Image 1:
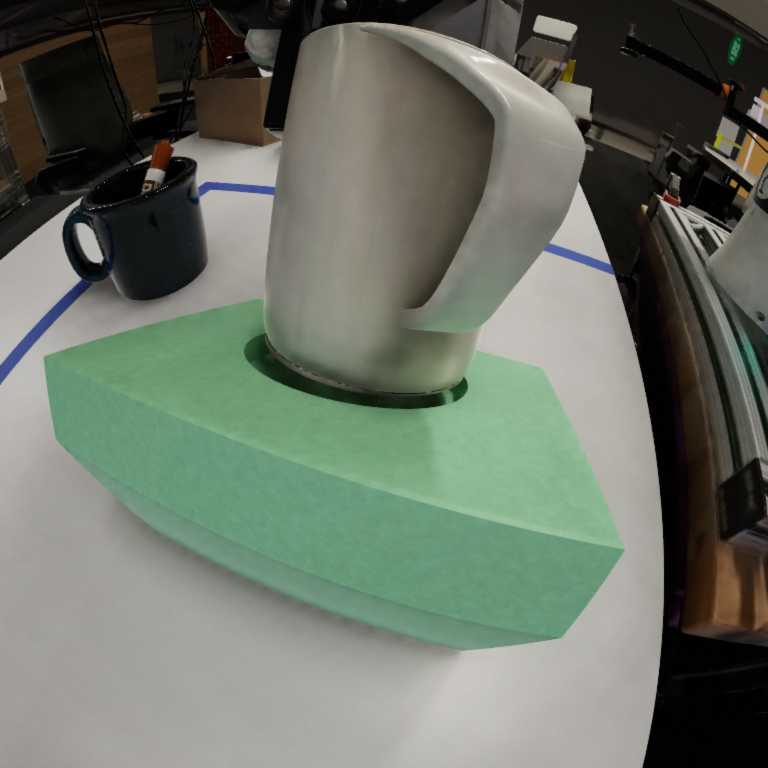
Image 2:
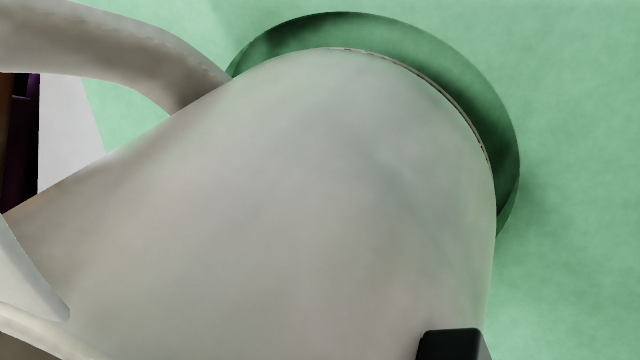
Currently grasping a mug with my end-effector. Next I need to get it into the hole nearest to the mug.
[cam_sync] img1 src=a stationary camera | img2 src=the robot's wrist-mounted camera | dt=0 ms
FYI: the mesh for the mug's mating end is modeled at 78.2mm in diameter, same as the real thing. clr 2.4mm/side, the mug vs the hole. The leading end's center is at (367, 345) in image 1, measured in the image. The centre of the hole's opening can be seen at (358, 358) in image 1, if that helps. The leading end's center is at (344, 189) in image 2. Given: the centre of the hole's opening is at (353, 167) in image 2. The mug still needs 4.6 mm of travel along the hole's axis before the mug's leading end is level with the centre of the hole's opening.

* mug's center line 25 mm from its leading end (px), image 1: (379, 281)
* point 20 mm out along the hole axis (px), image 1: (367, 306)
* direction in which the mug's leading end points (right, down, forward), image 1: [-0.18, 0.87, 0.45]
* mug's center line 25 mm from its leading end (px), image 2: (311, 239)
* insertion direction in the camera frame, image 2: [0.30, -0.54, 0.79]
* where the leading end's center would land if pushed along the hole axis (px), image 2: (349, 180)
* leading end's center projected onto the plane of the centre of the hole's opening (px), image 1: (365, 357)
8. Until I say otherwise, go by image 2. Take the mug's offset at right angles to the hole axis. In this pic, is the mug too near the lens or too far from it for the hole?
Too far
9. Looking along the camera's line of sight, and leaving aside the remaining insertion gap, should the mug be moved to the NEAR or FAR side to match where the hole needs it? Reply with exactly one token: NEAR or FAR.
NEAR
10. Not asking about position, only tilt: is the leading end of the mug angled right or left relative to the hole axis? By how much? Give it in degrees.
4° right
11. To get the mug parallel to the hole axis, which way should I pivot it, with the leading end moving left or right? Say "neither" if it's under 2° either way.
left
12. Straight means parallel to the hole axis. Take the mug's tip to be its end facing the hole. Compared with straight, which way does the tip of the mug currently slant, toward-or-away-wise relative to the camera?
Away from the camera
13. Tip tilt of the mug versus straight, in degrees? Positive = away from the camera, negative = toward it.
+5°
